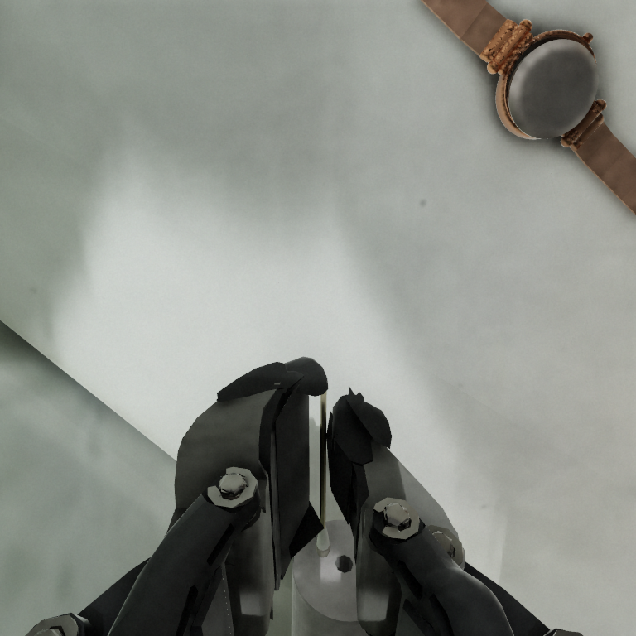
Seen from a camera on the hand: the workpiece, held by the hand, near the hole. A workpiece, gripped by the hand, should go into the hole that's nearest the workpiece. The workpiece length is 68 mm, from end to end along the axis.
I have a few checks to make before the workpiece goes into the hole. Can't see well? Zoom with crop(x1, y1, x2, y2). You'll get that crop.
crop(270, 490, 380, 600)
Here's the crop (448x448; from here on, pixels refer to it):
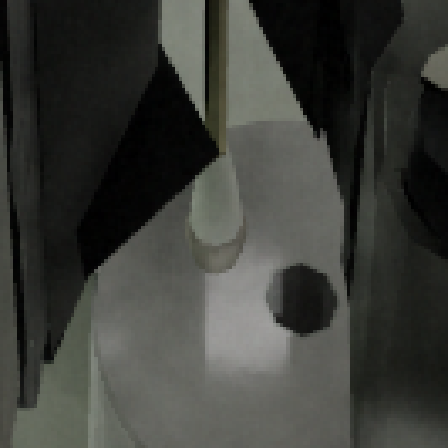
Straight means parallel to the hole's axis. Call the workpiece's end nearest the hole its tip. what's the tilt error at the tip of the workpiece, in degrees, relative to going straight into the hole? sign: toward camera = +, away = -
+5.2°
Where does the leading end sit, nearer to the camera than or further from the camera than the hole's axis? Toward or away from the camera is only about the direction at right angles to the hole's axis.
Nearer
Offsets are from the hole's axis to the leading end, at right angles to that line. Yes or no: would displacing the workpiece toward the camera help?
No
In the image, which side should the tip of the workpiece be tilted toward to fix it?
Left
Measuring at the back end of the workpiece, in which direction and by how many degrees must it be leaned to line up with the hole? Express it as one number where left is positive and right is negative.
-2.5°
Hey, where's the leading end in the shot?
[215, 264]
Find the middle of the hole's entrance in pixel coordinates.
[301, 299]
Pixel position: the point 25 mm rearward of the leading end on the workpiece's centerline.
[217, 35]
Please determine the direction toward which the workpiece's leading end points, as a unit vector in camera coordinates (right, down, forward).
[0.00, 0.97, 0.24]
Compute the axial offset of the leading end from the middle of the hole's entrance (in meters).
0.0049 m
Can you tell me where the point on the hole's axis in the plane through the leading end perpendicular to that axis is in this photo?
[304, 261]
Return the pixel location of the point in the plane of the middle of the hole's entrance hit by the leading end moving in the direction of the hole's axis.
[213, 301]
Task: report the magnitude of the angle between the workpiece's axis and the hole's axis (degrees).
5.8°
